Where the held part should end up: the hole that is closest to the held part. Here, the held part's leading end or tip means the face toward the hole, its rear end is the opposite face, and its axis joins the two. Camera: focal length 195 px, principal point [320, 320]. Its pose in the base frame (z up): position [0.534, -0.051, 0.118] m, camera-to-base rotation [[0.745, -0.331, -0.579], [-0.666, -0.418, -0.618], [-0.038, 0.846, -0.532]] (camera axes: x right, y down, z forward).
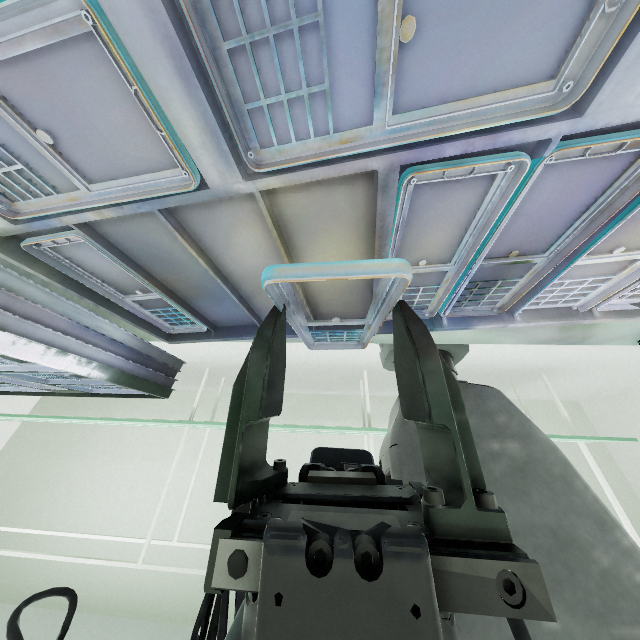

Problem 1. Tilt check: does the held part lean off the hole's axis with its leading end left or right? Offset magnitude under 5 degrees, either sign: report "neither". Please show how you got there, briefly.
Leading end at [335, 319]
10 mm back along its center line: [336, 334]
If it were straight, that would be at [335, 332]
The difference has a component of 0.3 px right
At about 1.55 px/mm, that's 0.3 / 1.55 = 0.2 mm
Its rear end leans asin(0.2 / 10) = 1° that way, so its leading end points left
Answer: neither
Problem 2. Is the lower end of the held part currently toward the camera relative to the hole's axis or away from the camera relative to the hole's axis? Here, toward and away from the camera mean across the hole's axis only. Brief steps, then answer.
Leading end at [335, 319], hole at [334, 280]
Gap along the axis ≈ 38.2 mm
Pushed straight in, it lands at [335, 277]
Its miss has a component of 2.7 px toward the camera
Scale that way ≈ 0.91 px/mm
Offset = 2.7 / 0.91 = 3.0 mm
Answer: toward
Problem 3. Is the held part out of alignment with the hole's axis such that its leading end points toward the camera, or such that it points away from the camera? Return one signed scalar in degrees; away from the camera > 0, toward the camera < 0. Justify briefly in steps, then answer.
If it were straight, the held part would be seen about 58° from end-on
It's seen about 71° from end-on
Its rear end leans 71 - 58 = 13° away from the camera, so its leading end points toward the camera
Answer: -13
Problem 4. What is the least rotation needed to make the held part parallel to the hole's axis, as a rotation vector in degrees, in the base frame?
[-11, 7, 0]
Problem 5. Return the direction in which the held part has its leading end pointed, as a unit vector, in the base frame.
[0.12, 0.19, -0.97]
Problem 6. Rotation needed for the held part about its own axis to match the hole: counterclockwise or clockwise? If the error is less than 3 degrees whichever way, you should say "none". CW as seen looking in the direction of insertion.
counterclockwise
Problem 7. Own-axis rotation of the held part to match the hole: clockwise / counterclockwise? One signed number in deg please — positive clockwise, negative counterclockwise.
-6
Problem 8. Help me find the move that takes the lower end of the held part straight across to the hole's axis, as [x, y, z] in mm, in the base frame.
[-2.4, -1.9, 0.0]
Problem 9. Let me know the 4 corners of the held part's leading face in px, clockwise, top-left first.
[259, 262], [413, 254], [365, 341], [308, 342]
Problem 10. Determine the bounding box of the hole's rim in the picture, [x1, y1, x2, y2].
[257, 165, 379, 327]
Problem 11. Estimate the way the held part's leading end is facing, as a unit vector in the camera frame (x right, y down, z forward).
[0.00, -0.94, 0.33]
